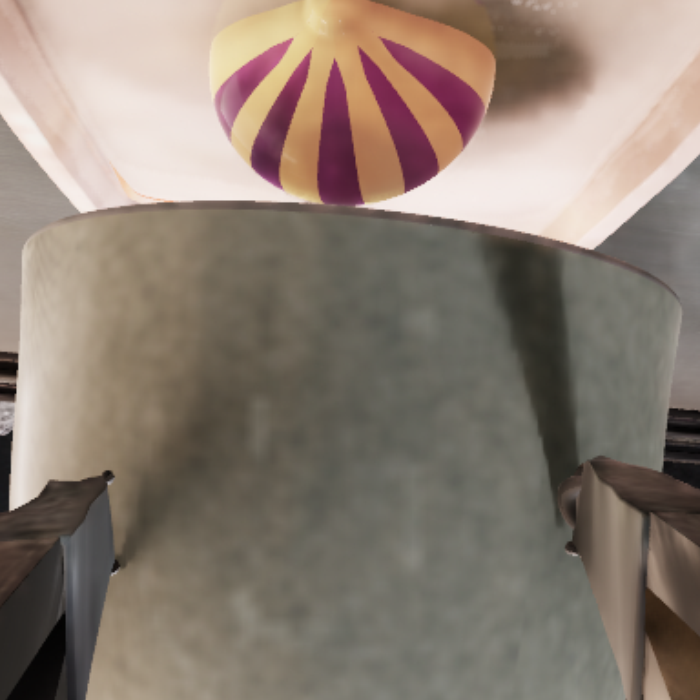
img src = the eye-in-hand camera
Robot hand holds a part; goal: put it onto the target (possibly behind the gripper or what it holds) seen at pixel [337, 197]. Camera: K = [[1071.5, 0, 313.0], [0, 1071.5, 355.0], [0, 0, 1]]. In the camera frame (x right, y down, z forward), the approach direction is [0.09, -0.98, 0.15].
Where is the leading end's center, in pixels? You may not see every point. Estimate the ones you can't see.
[348, 291]
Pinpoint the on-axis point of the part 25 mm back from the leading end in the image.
[337, 418]
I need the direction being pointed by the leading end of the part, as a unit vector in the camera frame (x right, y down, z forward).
[0.09, -0.99, 0.14]
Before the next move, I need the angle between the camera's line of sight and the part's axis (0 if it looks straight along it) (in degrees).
78
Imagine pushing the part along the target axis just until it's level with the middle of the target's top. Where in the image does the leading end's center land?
[355, 204]
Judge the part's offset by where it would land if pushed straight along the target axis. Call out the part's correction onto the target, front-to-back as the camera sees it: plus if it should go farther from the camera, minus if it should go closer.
-4 mm
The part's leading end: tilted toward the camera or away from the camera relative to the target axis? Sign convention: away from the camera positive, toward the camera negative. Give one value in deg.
-1
